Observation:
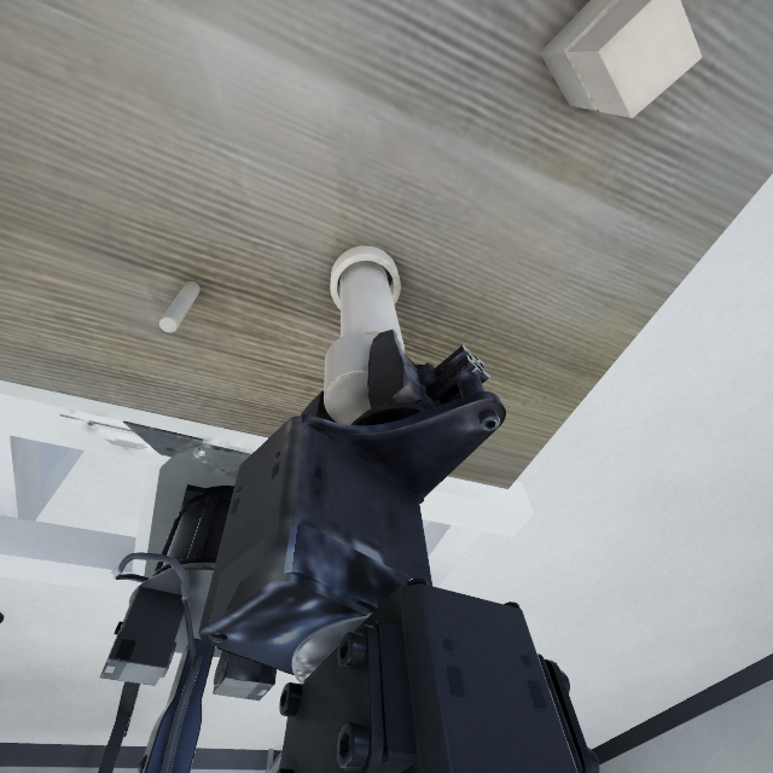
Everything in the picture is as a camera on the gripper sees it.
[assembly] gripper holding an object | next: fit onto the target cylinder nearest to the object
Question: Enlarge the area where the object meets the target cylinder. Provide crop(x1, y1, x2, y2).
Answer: crop(260, 270, 450, 460)
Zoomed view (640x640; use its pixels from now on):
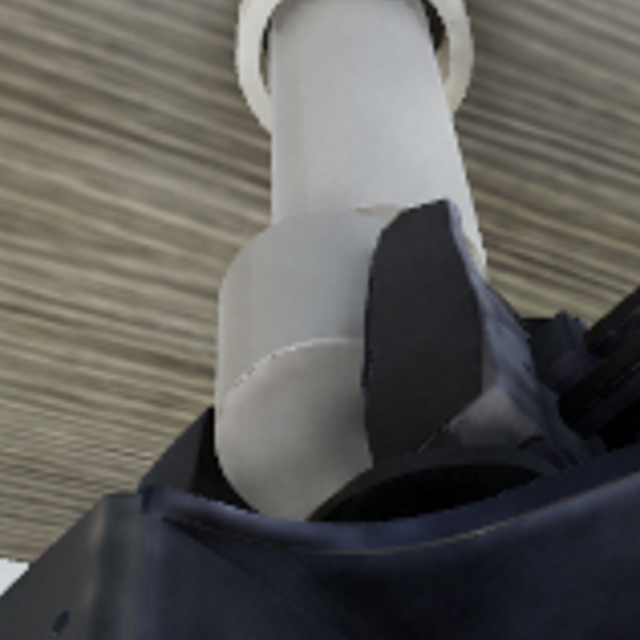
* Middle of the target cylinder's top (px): (383, 301)
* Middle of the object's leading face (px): (331, 307)
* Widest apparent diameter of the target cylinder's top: 216 px
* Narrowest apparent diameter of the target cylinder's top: 181 px
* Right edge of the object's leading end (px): (442, 297)
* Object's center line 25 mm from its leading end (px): (341, 422)
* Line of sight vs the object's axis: 33°
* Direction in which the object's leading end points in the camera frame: [-0.10, -0.58, 0.81]
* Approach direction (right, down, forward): [-0.09, -0.59, 0.80]
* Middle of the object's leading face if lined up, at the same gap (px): (383, 308)
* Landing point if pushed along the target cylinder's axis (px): (331, 300)
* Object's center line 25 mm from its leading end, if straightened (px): (339, 423)
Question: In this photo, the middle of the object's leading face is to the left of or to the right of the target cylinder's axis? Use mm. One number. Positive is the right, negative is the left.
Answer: -6.8
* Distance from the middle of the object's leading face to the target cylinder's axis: 6.9 mm
